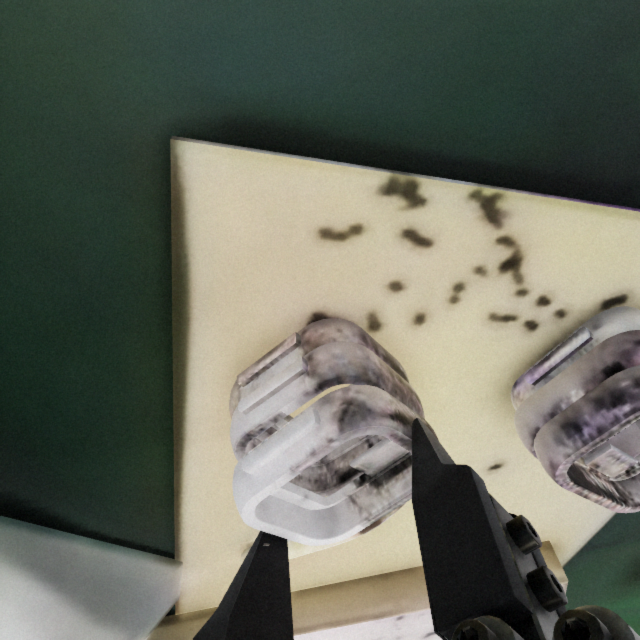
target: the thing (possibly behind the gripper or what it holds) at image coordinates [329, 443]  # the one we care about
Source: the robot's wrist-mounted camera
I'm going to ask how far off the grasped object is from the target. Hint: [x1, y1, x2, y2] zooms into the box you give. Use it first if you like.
[150, 180, 540, 570]
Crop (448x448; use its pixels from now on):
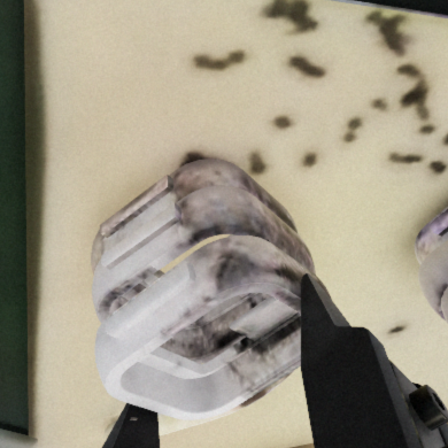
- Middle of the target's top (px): (206, 302)
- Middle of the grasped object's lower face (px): (211, 315)
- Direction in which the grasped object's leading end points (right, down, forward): [-0.22, -0.63, 0.74]
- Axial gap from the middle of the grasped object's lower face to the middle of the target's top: 0.0039 m
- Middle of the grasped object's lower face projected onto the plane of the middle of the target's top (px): (210, 302)
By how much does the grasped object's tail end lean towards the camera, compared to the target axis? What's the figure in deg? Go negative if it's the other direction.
-3
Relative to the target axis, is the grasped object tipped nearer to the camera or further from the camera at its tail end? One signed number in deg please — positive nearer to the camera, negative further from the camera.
-3
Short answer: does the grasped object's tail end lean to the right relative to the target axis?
Yes
